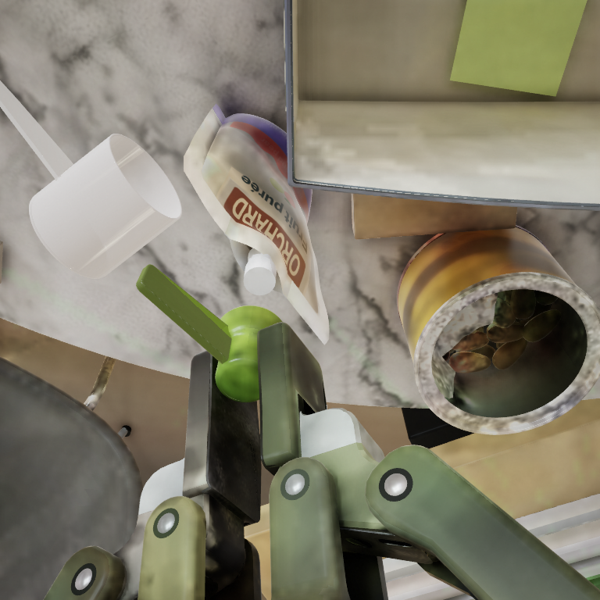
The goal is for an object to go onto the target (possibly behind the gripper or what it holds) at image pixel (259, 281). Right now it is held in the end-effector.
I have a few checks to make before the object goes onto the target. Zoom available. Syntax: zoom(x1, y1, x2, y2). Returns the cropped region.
zoom(160, 210, 390, 440)
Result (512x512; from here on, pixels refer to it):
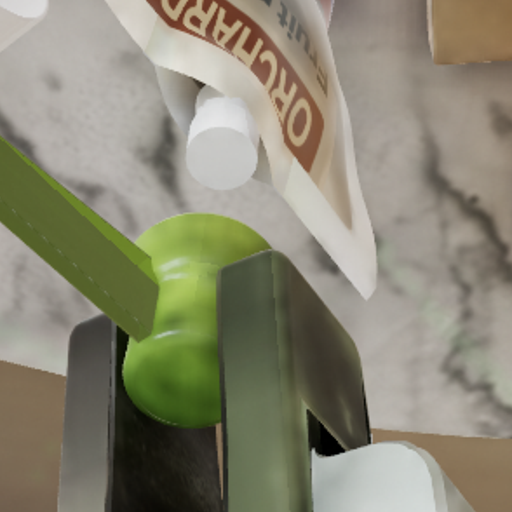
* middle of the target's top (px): [221, 158]
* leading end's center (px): [205, 267]
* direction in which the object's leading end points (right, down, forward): [0.02, -0.54, 0.84]
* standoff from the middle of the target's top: 33.8 mm
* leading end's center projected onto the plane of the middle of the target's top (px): [219, 133]
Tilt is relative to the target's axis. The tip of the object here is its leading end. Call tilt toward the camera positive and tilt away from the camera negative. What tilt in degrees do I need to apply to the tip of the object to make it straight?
-3°
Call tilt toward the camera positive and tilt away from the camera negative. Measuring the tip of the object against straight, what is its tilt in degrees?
+3°
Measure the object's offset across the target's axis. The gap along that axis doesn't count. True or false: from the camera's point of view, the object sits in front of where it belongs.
True
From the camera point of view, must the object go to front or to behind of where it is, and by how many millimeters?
To behind, 3.9 mm
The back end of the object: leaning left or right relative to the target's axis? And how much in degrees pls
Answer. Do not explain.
2° left
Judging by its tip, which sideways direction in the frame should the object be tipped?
Left
